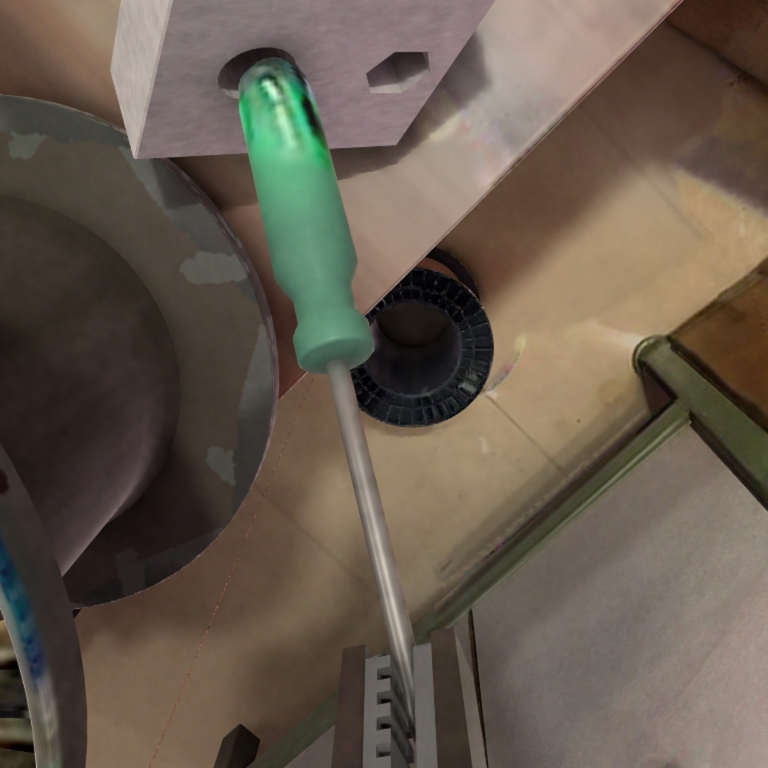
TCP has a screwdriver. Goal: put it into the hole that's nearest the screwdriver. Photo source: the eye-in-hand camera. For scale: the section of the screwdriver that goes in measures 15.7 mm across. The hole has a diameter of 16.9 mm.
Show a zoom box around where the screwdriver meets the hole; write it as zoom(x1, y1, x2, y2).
zoom(60, 0, 420, 360)
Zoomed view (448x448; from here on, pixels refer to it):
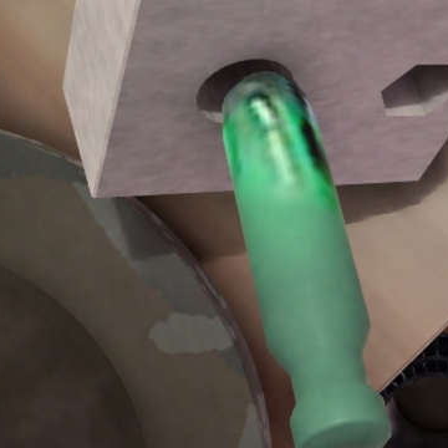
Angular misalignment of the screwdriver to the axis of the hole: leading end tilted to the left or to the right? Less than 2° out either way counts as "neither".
Right
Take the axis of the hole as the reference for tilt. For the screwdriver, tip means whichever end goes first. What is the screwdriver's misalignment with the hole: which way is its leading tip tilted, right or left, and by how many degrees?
Right, 3 degrees
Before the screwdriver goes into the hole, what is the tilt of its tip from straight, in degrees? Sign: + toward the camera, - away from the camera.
-9°
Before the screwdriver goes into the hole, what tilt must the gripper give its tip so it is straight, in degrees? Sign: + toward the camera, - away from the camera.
+9°
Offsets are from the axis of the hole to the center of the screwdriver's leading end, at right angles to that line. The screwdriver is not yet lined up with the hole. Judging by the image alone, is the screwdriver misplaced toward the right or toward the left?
Toward the right
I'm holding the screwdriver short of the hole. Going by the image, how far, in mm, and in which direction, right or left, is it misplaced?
2.6 mm, right
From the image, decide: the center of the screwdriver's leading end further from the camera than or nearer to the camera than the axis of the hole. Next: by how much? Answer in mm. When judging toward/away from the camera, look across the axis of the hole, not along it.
Nearer, 2.9 mm
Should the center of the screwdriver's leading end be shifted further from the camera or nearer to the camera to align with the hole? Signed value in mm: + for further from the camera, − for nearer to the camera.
2.9
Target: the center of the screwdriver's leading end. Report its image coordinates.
(262,94)
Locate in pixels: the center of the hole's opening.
(245,92)
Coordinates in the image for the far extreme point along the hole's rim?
(254,120)
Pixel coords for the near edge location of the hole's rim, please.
(235,62)
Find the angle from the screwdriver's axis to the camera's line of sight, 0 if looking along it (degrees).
47°
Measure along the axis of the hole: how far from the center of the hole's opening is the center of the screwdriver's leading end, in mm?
3.3 mm
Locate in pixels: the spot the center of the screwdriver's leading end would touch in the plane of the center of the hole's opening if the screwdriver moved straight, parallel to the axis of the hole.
(257,78)
